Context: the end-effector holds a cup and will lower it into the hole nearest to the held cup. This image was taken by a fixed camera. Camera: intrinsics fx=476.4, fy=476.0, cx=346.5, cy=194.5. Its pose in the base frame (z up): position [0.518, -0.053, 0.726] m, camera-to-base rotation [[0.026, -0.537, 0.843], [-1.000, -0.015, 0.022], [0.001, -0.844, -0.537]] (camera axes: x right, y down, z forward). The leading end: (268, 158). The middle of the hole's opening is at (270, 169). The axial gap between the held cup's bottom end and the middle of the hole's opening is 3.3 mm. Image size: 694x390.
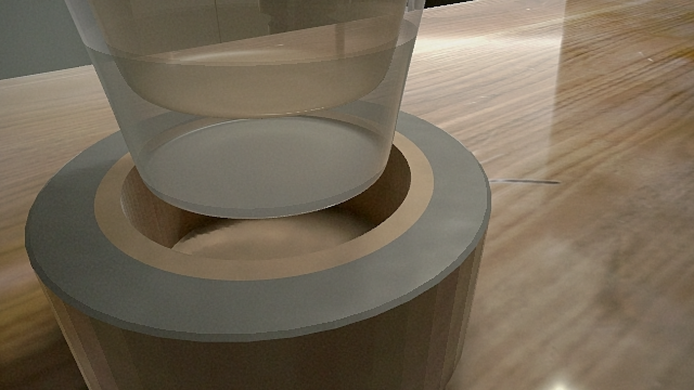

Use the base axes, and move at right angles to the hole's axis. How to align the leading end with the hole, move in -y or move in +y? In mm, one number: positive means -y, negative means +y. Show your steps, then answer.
Move right ≈ 0.3 mm, along [0.21, -0.98, 0.00]
Move away from the camera ≈ 0.2 mm, along [0.98, 0.21, 0.00]
y: 0.3 × -0.98 + 0.2 × 0.21 = -0.3 mm
Final answer: 0.3
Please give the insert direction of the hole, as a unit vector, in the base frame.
[0.00, 0.00, -1.00]
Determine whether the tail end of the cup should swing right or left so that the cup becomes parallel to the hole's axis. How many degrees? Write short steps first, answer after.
Leading end at (268, 158)
30 mm back along its center line: (258, 33)
If it were straight, that would be at (256, 35)
The difference has a component of 2.6 px right
At about 4.67 px/mm, that's 2.6 / 4.67 = 0.6 mm
Its tail end leans asin(0.6 / 30) = 1° that way, so its leading end points left
Final answer: Left, 1°
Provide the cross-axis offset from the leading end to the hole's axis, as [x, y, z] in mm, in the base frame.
[0.2, -0.2, 0.0]
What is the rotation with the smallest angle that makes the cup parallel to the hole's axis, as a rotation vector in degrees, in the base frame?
[0, -3, 0]
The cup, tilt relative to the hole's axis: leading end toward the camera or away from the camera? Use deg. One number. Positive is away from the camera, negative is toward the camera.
-3
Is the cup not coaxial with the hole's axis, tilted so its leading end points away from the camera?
No
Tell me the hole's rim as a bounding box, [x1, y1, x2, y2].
[121, 114, 410, 260]
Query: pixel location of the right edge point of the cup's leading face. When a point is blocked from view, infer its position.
(383, 150)
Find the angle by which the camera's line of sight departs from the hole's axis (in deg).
61°
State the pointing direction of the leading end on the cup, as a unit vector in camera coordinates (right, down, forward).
[-0.01, 0.87, 0.49]
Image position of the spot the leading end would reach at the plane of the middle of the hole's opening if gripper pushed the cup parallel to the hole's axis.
(269, 170)
